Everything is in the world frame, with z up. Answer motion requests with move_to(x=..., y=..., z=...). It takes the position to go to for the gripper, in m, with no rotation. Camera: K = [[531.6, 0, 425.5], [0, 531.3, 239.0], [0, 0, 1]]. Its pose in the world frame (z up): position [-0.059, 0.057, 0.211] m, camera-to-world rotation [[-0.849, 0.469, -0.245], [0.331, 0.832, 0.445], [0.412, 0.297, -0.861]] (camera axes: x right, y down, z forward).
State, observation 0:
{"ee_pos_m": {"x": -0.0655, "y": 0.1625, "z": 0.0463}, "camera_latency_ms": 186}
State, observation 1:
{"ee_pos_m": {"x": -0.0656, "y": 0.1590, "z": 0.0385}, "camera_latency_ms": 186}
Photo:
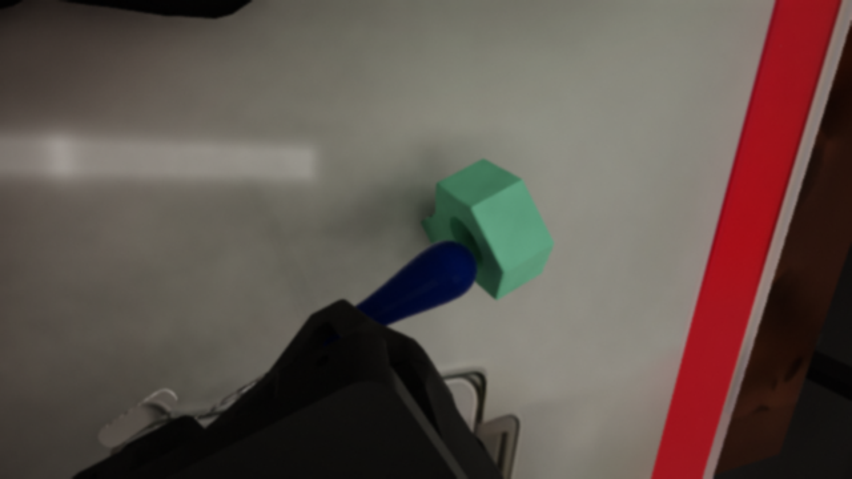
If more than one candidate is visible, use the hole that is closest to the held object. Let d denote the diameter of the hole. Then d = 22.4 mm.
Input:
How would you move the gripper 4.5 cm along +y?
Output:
move_to(x=-0.0656, y=0.2040, z=0.0385)
